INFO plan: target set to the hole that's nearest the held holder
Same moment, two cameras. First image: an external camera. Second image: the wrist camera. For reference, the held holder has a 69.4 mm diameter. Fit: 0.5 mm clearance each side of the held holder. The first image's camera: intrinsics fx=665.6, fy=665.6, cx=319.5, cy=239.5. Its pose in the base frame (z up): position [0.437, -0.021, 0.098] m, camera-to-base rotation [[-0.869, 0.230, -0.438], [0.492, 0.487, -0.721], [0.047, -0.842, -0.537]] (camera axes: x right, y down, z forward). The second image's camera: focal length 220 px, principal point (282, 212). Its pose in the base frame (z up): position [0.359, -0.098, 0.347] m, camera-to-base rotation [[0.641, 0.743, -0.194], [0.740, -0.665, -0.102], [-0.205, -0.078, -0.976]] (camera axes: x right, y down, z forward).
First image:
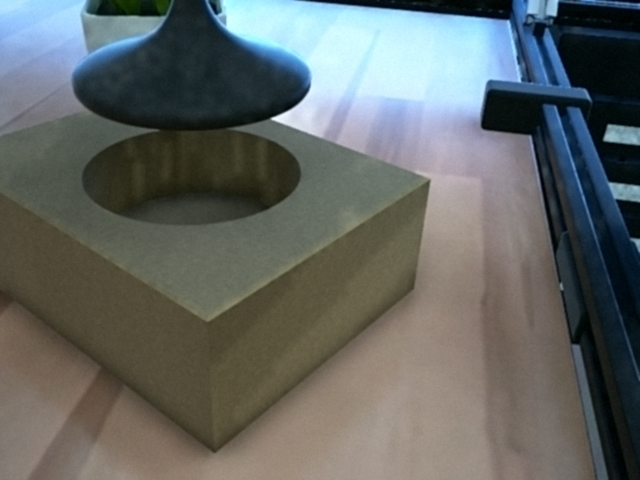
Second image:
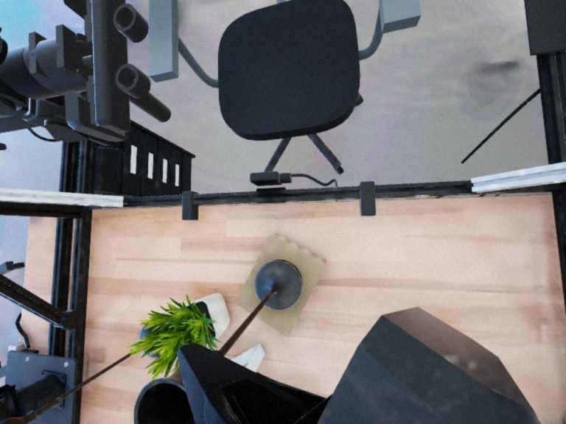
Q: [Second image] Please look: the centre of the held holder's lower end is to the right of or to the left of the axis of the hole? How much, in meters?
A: 0.003 m right
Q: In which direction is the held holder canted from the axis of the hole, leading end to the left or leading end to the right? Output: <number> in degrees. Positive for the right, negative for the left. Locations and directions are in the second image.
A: -1
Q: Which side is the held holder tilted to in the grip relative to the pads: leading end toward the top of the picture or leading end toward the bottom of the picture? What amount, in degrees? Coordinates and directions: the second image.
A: 0°
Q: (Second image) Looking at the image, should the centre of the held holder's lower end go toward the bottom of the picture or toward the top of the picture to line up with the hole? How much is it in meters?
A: 0.003 m down
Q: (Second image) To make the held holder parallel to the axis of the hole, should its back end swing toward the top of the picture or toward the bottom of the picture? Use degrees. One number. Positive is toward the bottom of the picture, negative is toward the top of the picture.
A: 0
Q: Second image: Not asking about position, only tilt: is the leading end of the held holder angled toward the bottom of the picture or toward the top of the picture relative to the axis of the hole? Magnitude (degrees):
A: 0°
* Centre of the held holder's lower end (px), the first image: (195, 83)
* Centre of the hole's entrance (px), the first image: (194, 169)
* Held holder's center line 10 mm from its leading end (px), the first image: (193, 50)
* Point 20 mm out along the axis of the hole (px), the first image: (190, 112)
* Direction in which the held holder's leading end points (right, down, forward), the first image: [-0.04, 0.83, 0.55]
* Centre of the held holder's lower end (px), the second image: (278, 284)
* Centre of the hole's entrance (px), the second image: (280, 282)
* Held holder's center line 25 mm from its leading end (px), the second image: (274, 289)
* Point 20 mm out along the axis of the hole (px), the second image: (277, 285)
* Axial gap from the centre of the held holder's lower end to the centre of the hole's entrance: 0.031 m
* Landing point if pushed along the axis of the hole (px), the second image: (282, 279)
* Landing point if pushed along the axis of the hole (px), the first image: (200, 175)
